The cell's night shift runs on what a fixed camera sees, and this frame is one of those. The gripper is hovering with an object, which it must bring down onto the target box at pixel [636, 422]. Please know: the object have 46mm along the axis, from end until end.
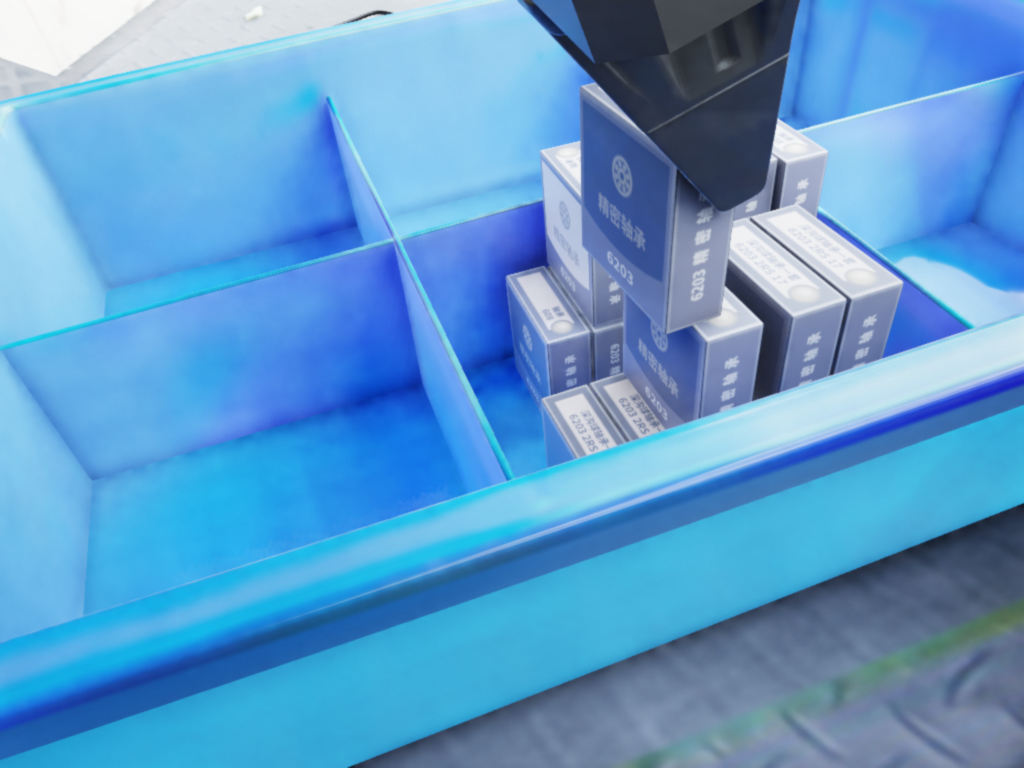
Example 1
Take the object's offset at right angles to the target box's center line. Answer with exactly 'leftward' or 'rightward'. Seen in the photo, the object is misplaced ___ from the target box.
rightward

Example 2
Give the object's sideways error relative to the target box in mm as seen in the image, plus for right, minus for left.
+2 mm

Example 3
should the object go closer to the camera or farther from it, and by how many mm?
closer to the camera, 7 mm

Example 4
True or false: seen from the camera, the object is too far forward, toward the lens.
False

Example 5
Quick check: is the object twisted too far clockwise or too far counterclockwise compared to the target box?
counterclockwise

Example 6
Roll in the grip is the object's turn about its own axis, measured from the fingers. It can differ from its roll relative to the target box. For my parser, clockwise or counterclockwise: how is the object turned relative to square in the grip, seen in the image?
counterclockwise

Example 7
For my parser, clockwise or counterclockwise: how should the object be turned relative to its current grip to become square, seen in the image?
clockwise
